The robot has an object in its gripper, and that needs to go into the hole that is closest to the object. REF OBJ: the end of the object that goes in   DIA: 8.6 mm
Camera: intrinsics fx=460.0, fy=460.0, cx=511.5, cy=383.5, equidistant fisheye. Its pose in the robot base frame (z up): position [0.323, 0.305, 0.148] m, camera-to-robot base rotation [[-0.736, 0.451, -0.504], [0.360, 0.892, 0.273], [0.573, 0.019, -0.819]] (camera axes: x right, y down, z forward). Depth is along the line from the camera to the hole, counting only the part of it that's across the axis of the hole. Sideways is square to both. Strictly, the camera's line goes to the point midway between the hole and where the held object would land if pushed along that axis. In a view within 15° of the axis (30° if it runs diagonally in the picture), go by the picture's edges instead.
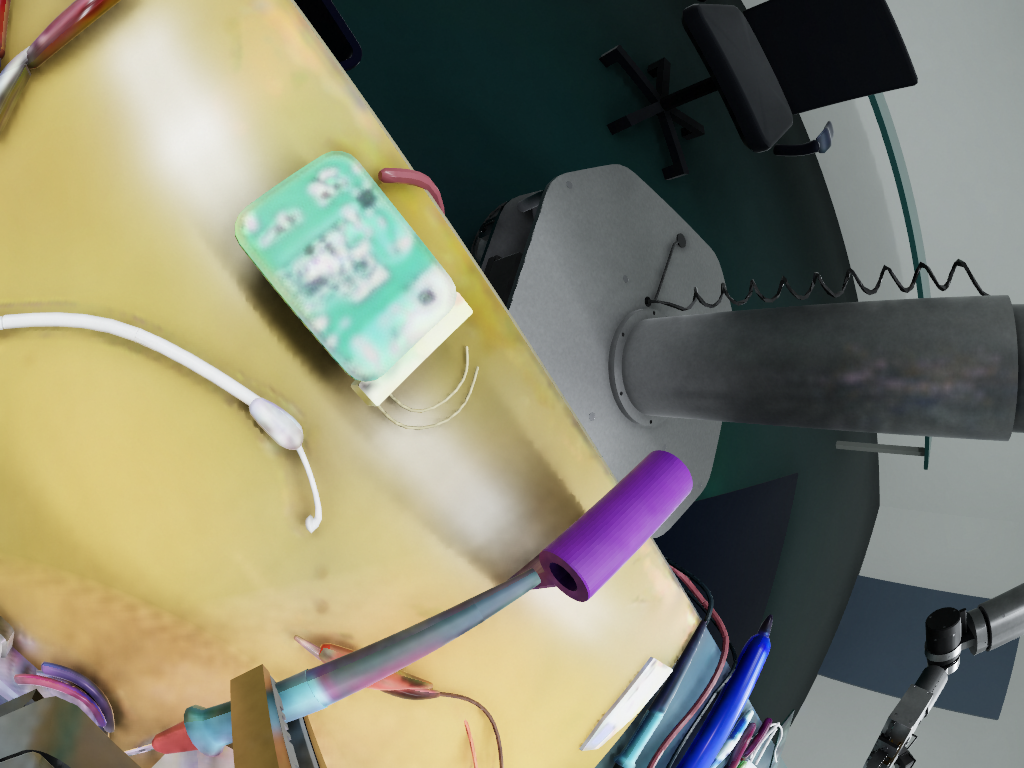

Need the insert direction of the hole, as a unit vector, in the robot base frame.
[-1.00, 0.00, 0.00]

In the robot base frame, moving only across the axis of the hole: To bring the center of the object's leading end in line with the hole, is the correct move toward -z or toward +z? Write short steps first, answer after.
Move toward the bottom of the picture ≈ 5.6 mm, along [0.00, 0.74, 0.68]
Move further from the camera ≈ -4.8 mm, along [0.00, 0.68, -0.74]
z: 5.6 × 0.68 + -4.8 × -0.74 = 7.4 mm
Final answer: +z

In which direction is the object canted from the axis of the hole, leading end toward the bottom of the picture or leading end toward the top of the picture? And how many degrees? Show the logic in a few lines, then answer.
Leading end at (536, 575)
50 mm back along its center line: (384, 657)
If it were straight, that would be at (399, 681)
The difference has a component of 29.2 px toward the top of the picture
At about 3.63 px/mm, that's 29.2 / 3.63 = 8.0 mm
Its tail end leans asin(8.0 / 50) = 9° that way, so its leading end points toward the bottom of the picture
Final answer: down, 9°

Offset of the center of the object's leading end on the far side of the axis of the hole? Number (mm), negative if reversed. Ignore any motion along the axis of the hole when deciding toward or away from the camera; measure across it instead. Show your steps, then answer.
Leading end at (536, 575), hole at (563, 577)
Gap along the axis ≈ 4.1 mm
Pushed straight in, it lands at (546, 567)
Its miss has a component of 5.7 px further from the camera
Scale that way ≈ 1.19 px/mm
Offset = 5.7 / 1.19 = 4.8 mm
Final answer: 4.8

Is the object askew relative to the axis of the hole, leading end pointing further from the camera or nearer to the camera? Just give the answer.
nearer

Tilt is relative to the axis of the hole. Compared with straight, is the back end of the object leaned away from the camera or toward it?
Away from the camera

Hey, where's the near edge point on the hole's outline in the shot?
(568, 572)

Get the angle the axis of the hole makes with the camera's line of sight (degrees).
69°

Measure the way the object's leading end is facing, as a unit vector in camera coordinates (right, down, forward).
[0.85, -0.39, 0.36]
